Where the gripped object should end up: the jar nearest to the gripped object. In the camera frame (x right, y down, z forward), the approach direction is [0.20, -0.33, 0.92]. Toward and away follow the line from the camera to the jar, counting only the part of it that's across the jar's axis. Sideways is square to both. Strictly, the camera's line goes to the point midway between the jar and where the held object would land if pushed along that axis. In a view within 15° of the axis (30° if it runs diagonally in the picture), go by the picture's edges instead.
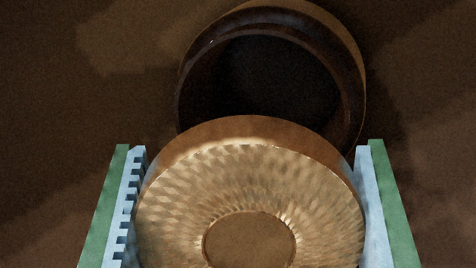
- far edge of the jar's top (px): [226, 190]
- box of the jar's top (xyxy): [173, 28, 350, 199]
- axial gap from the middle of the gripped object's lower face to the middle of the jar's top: 13.4 mm
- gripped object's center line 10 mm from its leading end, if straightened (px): [241, 229]
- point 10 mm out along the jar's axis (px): [252, 131]
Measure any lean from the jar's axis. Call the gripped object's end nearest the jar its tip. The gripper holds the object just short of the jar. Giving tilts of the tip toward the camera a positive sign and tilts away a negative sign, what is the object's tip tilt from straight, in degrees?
+6°
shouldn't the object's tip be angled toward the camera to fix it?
no
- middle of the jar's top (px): [259, 118]
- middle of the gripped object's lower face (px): [249, 209]
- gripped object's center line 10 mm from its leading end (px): [248, 236]
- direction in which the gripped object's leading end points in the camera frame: [0.03, -0.51, 0.86]
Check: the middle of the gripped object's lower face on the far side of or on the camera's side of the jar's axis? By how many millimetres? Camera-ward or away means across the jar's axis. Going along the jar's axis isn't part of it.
far side, 18.2 mm
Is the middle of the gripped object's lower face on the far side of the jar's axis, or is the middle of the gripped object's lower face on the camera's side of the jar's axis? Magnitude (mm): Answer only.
far side, 18.2 mm
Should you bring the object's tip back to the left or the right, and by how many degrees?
The right, 13°
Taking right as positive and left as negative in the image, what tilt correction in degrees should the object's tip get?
13°
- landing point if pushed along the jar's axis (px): [258, 187]
